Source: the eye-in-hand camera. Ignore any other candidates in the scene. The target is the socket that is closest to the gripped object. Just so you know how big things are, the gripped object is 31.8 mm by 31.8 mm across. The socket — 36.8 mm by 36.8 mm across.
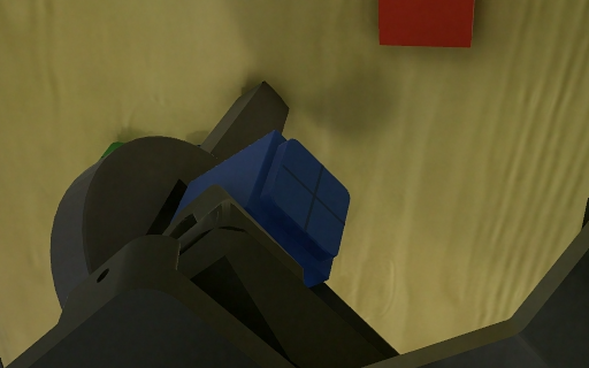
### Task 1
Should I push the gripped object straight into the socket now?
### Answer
No. Roll the gripped object 4° clockwise, as seen from its back end. Then push it straight in.
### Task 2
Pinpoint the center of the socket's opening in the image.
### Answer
(198, 255)
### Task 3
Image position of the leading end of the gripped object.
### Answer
(210, 249)
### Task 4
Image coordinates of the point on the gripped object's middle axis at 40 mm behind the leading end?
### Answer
(305, 200)
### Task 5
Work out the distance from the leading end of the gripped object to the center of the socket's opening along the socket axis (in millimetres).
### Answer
5.6 mm
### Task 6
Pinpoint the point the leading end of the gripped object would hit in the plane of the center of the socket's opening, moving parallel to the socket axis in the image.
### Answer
(198, 256)
